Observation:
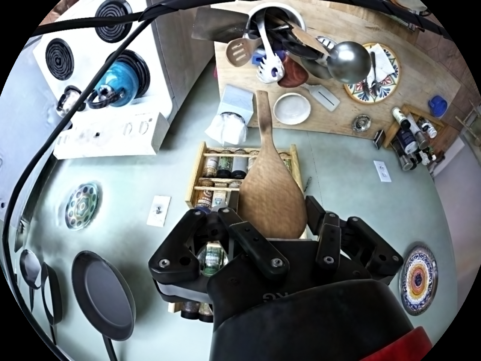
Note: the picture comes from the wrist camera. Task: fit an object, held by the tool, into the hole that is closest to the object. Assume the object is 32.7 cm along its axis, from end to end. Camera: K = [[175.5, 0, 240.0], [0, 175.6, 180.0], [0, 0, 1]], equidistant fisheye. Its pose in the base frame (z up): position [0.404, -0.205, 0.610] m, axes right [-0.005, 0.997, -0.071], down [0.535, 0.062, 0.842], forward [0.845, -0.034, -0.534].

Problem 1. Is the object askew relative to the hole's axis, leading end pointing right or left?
left
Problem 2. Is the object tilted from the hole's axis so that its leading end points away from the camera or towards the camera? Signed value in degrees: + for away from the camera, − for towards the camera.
8.3
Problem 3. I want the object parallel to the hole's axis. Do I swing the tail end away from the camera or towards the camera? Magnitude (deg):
away, 8.3°
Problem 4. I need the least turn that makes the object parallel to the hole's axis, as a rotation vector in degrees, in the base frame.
[0, 8, 0]
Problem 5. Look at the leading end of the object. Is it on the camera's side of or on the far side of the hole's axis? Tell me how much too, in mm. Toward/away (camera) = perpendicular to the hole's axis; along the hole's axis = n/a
Unclear from this view: probably between 6 mm to the camera's side and 10 mm to the far side. A closer look or another angle would help.
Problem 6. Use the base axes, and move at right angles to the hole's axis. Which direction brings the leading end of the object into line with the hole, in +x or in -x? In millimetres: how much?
Hard to tell from this view: somewhere between 7 mm -x and 8 mm +x. A closer look or another angle would help.
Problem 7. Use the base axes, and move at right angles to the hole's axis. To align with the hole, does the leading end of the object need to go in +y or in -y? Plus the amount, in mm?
Hard to tell from this view: probably between 5 mm -y and 9 mm +y. I'd look again from closer, or from another side.
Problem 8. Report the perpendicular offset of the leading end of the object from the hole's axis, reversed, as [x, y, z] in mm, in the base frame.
[-2.5, 3.5, 0.0]
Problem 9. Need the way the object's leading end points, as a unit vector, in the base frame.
[0.15, -0.01, -0.99]
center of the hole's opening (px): (260, 59)
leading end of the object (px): (261, 91)
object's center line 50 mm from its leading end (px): (262, 100)
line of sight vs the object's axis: 20.3°
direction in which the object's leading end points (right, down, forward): [0.06, -0.75, 0.65]
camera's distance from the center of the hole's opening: 60.3 cm
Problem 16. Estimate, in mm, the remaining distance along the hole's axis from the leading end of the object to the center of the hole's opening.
Can't tell exactly from this far: about 197 to 259 mm. A closer look would settle it.
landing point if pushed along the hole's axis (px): (259, 60)
